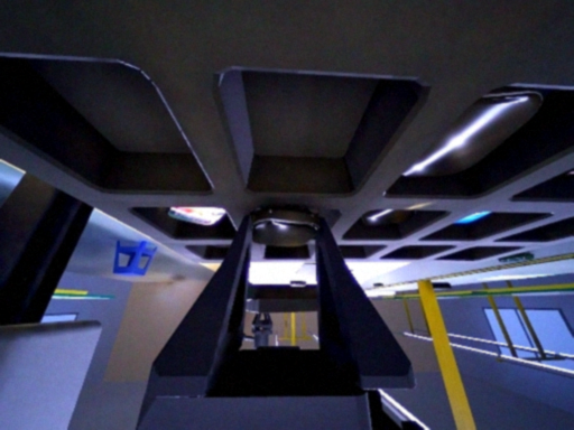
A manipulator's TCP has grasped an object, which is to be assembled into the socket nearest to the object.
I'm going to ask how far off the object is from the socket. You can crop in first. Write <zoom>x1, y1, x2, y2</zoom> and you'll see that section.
<zoom>160, 70, 400, 310</zoom>
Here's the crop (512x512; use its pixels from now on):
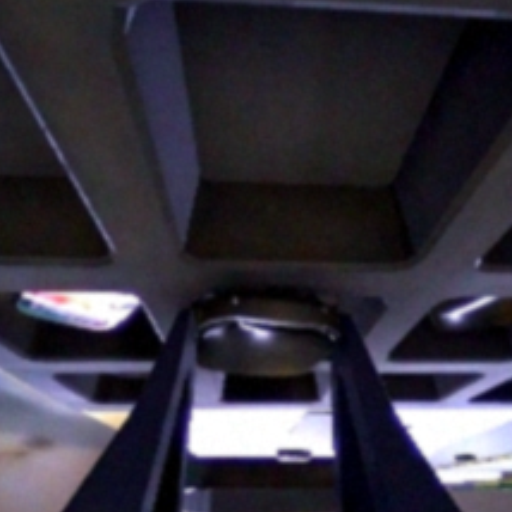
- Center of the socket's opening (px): (284, 335)
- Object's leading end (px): (262, 320)
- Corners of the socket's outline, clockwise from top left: (190, 294), (394, 297), (346, 362), (208, 361)
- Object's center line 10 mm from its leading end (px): (261, 349)
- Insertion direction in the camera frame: [-0.01, -0.91, 0.42]
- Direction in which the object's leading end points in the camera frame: [0.02, -0.91, 0.41]
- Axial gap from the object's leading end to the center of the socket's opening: 3 mm
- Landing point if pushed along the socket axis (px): (262, 312)
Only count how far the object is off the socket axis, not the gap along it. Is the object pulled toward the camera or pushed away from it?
pulled
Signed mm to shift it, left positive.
-8 mm
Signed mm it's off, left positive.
8 mm
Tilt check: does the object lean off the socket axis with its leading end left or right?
Right
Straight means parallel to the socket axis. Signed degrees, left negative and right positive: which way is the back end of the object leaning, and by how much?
-2°
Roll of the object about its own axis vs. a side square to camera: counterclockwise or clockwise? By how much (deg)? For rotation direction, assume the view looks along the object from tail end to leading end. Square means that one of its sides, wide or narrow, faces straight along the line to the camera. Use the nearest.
Clockwise, 10 deg
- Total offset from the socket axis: 22 mm
